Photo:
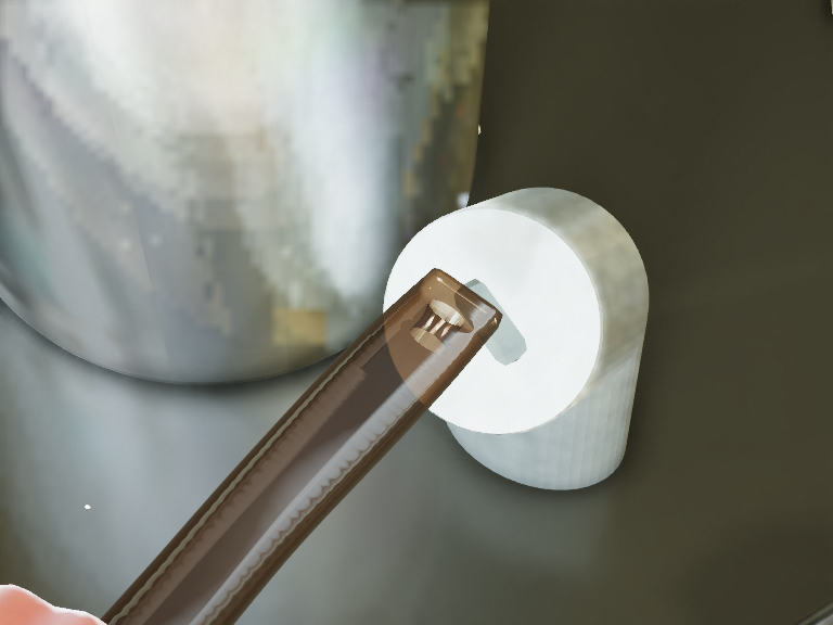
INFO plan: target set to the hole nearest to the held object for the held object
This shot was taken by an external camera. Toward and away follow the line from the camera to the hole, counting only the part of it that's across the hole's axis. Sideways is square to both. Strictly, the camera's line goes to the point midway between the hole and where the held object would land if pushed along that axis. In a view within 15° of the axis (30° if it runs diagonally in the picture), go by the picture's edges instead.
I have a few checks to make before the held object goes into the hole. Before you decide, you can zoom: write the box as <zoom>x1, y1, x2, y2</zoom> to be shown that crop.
<zoom>340, 150, 600, 410</zoom>
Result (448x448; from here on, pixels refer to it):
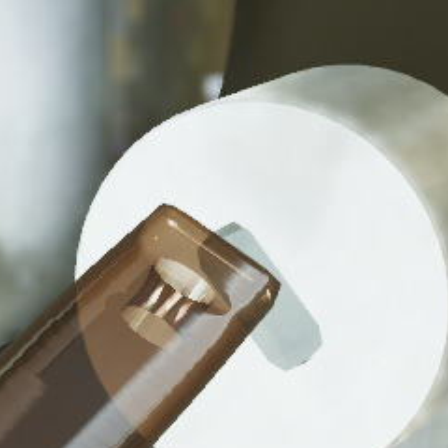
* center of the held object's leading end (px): (214, 257)
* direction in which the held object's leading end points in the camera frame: [0.25, -0.24, 0.94]
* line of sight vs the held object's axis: 19°
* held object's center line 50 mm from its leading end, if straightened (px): (34, 341)
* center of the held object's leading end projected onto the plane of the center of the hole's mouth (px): (245, 242)
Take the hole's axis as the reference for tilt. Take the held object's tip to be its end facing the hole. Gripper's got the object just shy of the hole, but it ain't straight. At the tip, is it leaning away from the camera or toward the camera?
Away
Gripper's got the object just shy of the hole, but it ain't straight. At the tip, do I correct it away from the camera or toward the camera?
Toward
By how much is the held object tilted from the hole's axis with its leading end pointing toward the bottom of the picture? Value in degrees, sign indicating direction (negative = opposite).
-7
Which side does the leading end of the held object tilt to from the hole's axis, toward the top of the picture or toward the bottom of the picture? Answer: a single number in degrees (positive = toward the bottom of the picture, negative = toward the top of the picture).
-7
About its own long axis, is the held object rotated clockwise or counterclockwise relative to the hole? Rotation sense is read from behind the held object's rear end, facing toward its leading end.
counterclockwise
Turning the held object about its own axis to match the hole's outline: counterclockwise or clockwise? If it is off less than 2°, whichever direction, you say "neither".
clockwise
